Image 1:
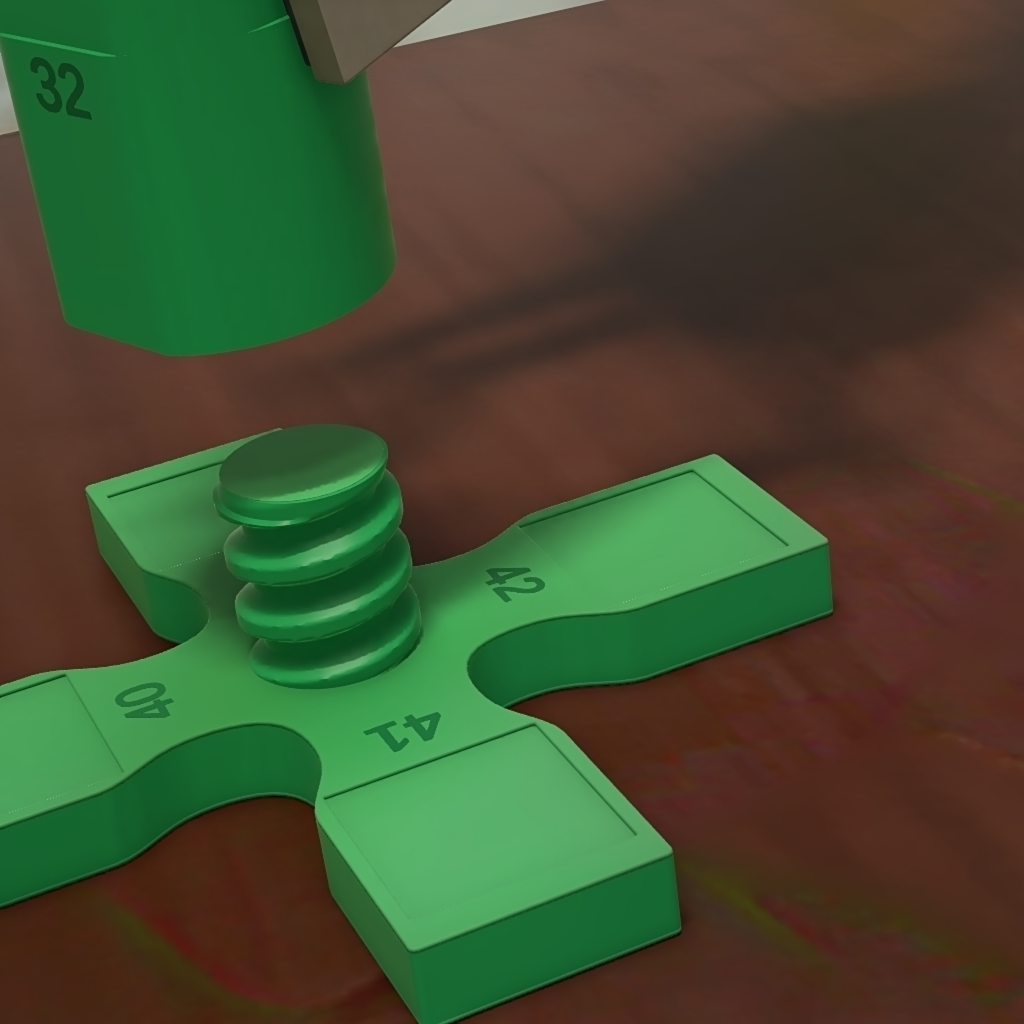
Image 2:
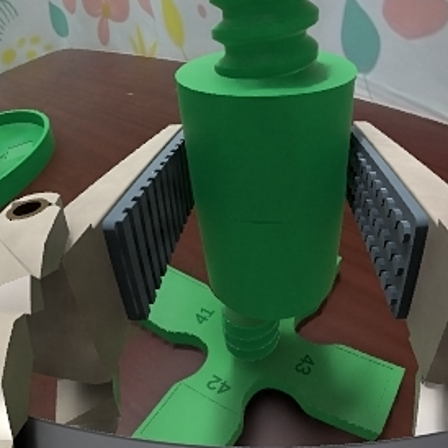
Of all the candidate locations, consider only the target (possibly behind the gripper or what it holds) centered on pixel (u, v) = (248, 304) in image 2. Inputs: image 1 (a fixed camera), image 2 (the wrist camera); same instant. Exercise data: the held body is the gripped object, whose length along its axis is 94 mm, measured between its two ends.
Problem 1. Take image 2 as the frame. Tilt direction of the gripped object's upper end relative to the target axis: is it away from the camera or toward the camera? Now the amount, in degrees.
away, 1.6°

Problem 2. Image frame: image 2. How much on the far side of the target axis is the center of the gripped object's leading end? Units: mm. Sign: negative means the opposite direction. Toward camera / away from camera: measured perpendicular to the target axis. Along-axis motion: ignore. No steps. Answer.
-2.7

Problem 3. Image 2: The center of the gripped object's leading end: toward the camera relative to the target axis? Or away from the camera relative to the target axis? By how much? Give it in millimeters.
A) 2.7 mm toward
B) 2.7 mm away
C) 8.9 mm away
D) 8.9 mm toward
A

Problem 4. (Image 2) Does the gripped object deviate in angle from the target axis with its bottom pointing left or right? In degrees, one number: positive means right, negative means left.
0.8
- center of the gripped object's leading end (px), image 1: (229, 279)
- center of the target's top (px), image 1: (302, 462)
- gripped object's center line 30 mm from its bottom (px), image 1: (184, 49)
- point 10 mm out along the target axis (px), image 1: (289, 391)
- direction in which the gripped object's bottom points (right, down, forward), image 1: [0.12, 0.86, 0.50]
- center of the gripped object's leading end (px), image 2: (271, 268)
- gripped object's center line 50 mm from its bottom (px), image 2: (268, 130)
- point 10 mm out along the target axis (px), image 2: (246, 287)
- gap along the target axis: 22.9 mm
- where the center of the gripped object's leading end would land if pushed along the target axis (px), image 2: (271, 308)
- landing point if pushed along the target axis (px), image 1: (261, 442)

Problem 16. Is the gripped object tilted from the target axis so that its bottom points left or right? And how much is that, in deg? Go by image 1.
right, 0.5°

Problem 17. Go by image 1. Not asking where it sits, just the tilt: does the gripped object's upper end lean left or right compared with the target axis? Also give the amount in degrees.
left, 0.5°
